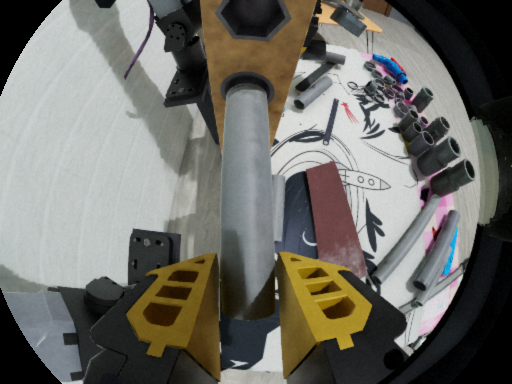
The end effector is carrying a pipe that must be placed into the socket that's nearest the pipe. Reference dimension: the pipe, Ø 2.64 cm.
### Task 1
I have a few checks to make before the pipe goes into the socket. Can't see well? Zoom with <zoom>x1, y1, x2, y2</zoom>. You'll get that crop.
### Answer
<zoom>130, 30, 370, 270</zoom>
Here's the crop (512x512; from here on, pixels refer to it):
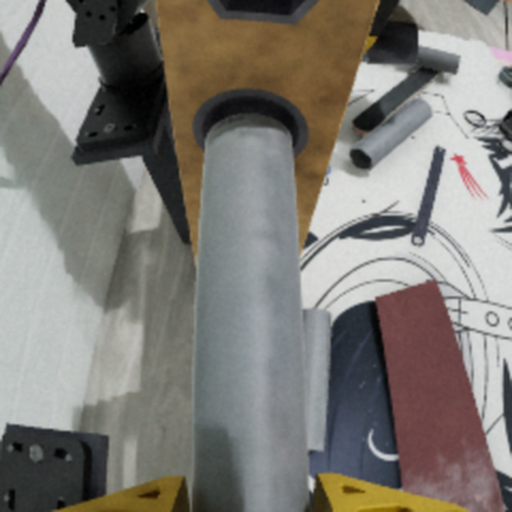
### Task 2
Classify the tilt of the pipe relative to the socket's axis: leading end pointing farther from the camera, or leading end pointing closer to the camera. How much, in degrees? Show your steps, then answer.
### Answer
Leading end at (248, 143)
50 mm back along its center line: (248, 291)
If it were straight, that would be at (230, 287)
The difference has a component of 2.1 px farther from the camera
At about 1.66 px/mm, that's 2.1 / 1.66 = 1.3 mm
Its back end leans asin(1.3 / 50) = 1° that way, so its leading end points closer to the camera
Answer: 1° closer
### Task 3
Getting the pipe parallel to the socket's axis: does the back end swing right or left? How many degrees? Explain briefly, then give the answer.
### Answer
Leading end at (248, 143)
50 mm back along its center line: (248, 291)
If it were straight, that would be at (230, 287)
The difference has a component of 18.2 px right
At about 4.02 px/mm, that's 18.2 / 4.02 = 4.5 mm
Its back end leans asin(4.5 / 50) = 5° that way, so its leading end points left
Answer: 5° left
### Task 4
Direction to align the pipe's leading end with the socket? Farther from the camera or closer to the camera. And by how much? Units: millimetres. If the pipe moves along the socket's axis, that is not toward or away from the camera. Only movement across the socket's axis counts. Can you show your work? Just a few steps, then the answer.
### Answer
Leading end at (248, 143), socket at (250, 133)
Gap along the axis ≈ 4.8 mm
Pushed straight in, it lands at (250, 133)
Its miss has a component of 0.0 px closer to the camera
Scale that way ≈ 2.22 px/mm
Offset = 0.0 / 2.22 = 0.0 mm
Answer: 0.0 mm
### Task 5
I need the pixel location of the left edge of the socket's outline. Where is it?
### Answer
(201, 128)
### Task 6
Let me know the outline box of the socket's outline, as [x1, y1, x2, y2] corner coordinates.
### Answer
[201, 96, 298, 164]
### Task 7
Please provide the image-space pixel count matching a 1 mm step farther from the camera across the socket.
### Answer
2.2
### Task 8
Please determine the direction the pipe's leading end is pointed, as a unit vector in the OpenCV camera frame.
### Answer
[-0.02, -0.97, 0.25]
